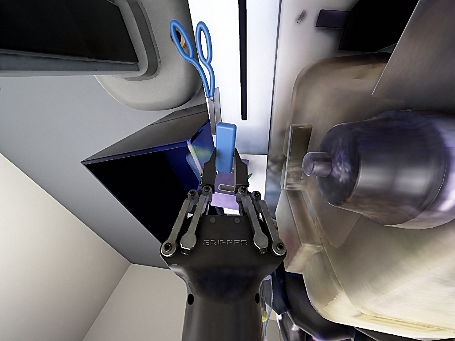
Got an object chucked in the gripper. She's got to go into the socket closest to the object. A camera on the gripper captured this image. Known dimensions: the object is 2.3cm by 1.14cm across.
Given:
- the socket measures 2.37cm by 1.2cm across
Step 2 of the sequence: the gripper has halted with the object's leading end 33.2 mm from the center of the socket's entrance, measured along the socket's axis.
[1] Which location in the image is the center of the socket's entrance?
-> x=226, y=188
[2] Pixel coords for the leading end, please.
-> x=224, y=171
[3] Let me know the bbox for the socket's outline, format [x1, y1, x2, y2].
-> [219, 184, 234, 191]
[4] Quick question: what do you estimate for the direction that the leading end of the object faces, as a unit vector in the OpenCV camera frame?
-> [-0.06, 0.78, 0.63]
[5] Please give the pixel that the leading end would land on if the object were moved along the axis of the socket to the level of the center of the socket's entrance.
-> x=222, y=187
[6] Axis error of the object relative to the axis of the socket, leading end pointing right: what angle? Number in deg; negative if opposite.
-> +1
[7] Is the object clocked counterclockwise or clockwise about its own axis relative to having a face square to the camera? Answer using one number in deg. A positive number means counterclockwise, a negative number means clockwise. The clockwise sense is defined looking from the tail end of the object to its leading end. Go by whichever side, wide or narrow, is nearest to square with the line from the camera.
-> -11
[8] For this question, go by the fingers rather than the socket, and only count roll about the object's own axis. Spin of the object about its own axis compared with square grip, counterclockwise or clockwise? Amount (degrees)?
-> clockwise, 13°
